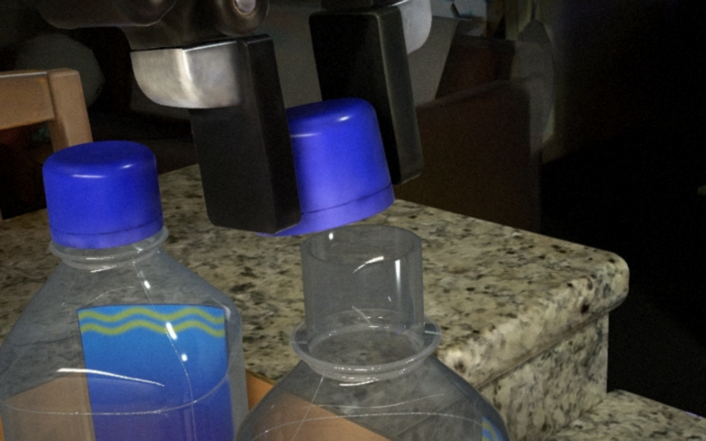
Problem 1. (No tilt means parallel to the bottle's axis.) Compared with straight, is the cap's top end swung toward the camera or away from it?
The top end is swung away from the camera.
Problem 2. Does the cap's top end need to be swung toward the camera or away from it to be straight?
The top end needs to be swung toward the camera.
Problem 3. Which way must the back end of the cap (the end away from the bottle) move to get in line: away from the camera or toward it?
Toward it
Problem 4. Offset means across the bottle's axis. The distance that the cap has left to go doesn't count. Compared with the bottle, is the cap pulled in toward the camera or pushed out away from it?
Pushed out
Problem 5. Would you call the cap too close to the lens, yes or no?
No
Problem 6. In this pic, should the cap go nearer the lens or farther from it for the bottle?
Nearer
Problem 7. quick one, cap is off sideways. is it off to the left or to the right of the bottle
to the left
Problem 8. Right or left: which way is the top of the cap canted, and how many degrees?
Left, 9 degrees
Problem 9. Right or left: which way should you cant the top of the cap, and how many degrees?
Right, 9 degrees
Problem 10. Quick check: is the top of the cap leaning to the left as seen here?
Yes.
